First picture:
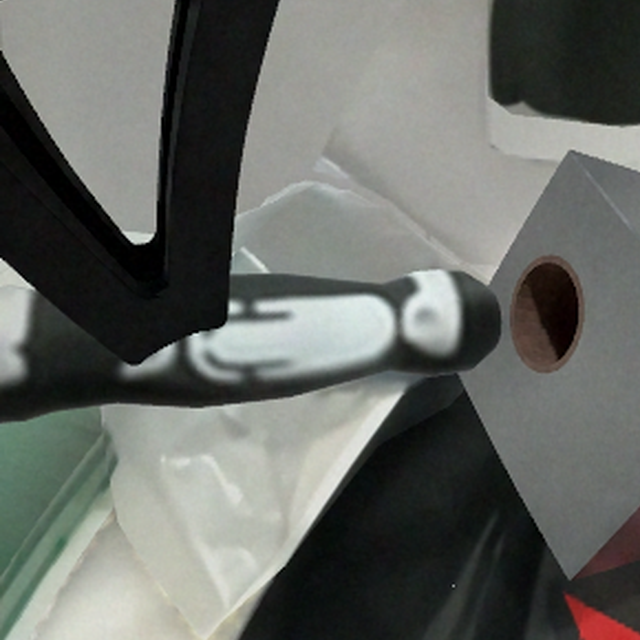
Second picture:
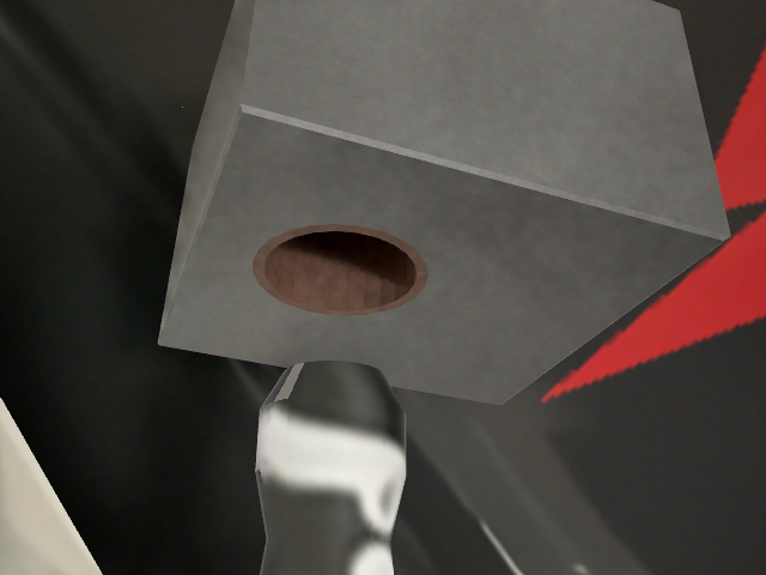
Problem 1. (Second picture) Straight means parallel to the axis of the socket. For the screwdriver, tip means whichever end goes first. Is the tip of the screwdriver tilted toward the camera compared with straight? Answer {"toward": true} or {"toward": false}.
{"toward": true}
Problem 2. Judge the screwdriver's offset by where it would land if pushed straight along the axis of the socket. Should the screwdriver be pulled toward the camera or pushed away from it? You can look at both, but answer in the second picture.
pulled
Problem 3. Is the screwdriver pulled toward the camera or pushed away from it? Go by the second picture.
pushed
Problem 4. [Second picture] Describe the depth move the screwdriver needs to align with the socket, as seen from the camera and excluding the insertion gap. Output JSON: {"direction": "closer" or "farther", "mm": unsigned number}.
{"direction": "closer", "mm": 2.2}
